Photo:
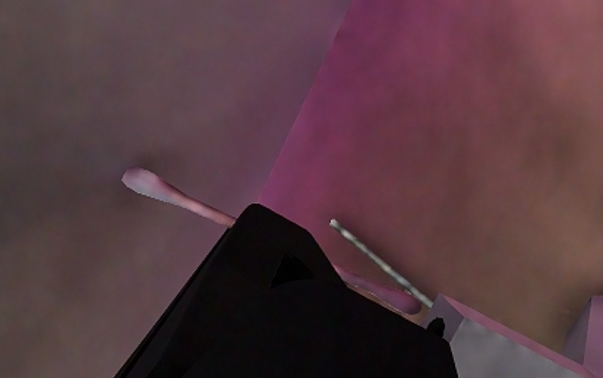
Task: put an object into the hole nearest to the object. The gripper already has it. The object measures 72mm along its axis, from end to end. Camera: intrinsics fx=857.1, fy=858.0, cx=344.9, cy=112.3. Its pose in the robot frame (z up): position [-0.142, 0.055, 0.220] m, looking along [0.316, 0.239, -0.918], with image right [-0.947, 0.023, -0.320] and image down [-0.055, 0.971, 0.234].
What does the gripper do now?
Tilt the object's rear end 11° away from the camera, pivoting on its leading end. Move the object 3.4 mm down in the image and 9.0 mm towards the camera. Then push it straight in.

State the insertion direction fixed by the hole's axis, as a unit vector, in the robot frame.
[-0.72, 0.55, -0.43]

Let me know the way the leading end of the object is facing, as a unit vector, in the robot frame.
[-0.59, 0.56, -0.58]

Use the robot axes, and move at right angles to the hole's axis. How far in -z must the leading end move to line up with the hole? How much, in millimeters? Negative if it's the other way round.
-8.4

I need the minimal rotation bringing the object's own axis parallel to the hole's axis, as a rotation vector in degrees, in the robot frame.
[4, 9, 4]

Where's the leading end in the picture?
[419, 309]

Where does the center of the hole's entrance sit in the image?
[433, 334]

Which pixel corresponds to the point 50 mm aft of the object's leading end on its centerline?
[228, 221]

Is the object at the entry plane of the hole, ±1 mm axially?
Yes

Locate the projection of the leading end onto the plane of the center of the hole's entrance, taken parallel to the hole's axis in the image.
[421, 310]
